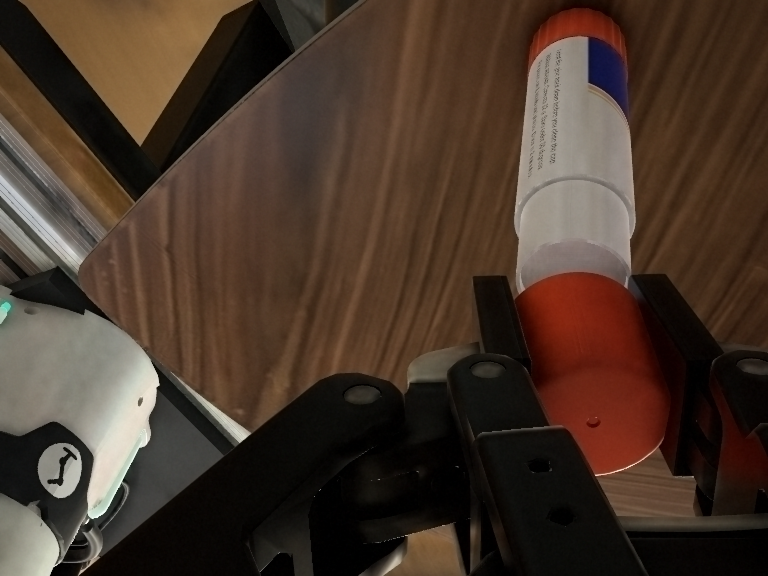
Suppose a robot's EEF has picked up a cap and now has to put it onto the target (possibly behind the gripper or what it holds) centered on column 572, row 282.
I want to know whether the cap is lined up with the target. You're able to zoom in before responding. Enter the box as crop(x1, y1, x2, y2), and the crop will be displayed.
crop(468, 170, 768, 470)
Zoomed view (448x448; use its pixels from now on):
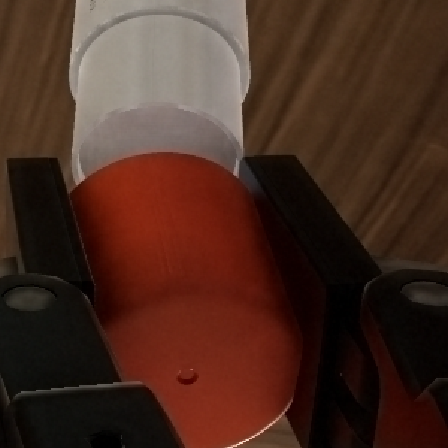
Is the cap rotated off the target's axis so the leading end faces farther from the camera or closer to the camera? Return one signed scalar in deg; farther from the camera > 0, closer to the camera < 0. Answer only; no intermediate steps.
8
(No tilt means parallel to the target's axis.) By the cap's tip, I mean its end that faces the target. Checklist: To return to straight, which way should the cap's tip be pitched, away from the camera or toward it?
The tip should be pitched 8° toward the camera.
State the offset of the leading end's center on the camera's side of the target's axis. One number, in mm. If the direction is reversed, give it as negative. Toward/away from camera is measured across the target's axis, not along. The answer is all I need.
0.3
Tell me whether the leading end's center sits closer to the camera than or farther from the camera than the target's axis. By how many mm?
Closer, 0.3 mm
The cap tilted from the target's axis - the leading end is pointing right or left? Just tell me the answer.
Left
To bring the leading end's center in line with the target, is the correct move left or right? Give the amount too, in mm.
Right, 0.2 mm
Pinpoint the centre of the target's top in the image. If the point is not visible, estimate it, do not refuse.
(156, 167)
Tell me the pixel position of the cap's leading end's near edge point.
(152, 151)
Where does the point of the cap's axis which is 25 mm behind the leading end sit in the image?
(186, 372)
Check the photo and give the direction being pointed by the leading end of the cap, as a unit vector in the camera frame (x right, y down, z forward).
[0.04, -0.56, 0.83]
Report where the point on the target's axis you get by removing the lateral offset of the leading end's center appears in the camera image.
(155, 240)
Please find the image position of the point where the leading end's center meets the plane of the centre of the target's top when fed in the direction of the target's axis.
(155, 165)
